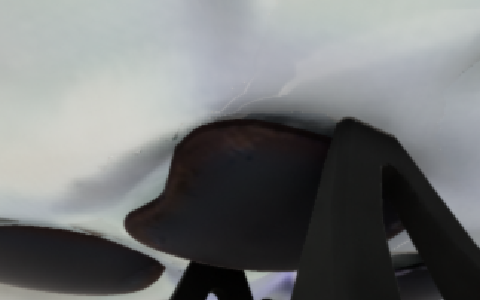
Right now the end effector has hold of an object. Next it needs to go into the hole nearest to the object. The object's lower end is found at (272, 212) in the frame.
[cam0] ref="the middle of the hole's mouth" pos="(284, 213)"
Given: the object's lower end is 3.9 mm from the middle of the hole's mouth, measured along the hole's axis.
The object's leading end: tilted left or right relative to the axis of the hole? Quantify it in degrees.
2° left
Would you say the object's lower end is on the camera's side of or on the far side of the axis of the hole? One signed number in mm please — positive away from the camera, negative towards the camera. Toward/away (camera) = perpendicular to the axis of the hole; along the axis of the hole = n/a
-8.9
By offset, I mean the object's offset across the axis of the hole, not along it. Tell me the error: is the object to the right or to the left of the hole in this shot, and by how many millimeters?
To the left, 3.6 millimeters
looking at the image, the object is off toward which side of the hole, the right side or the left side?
the left side
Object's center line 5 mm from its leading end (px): (273, 228)
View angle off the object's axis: 63°
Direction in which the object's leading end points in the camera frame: [-0.05, -0.82, 0.57]
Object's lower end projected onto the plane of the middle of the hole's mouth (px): (272, 200)
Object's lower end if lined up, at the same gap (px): (285, 225)
